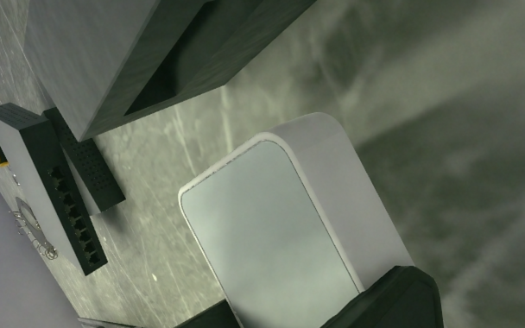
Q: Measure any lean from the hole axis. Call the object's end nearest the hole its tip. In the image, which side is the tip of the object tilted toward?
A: Right
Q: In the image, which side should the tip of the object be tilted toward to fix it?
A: Left
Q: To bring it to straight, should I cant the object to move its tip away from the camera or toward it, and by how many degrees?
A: Tip toward the camera, 4.9°
